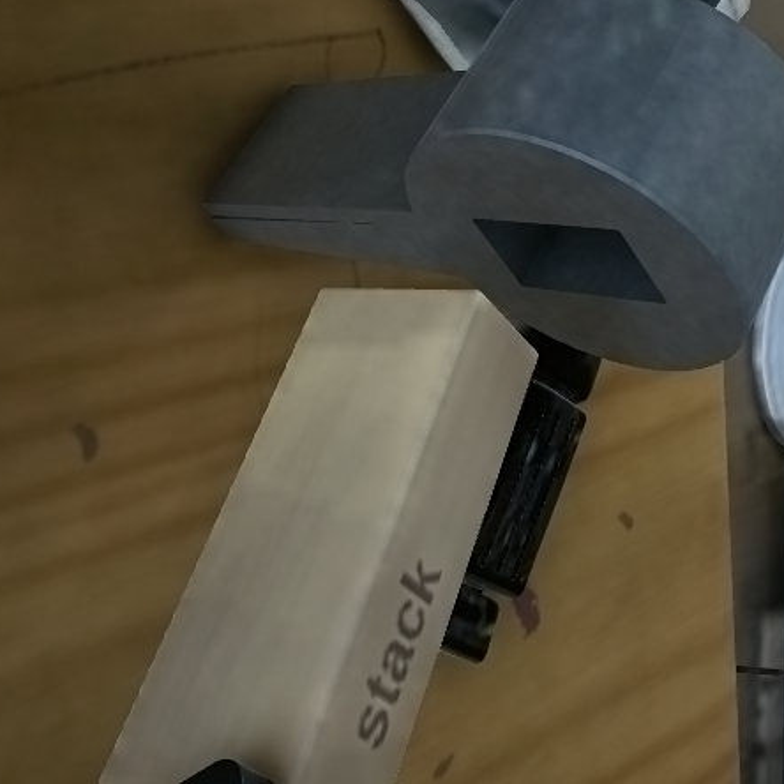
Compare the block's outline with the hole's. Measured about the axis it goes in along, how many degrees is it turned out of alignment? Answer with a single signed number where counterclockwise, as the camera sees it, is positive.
-2 degrees

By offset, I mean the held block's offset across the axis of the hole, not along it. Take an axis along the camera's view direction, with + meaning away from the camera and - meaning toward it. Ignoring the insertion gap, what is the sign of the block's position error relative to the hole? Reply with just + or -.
-

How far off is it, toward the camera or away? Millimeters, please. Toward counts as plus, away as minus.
+12.8 mm

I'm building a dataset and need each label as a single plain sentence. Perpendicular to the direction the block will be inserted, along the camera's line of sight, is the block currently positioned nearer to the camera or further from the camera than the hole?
It is positioned nearer to the camera.

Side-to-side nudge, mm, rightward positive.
11.3 mm

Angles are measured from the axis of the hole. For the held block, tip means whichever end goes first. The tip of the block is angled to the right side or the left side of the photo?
It is angled to the left side.

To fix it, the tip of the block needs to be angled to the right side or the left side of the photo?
It needs to be angled to the right side.
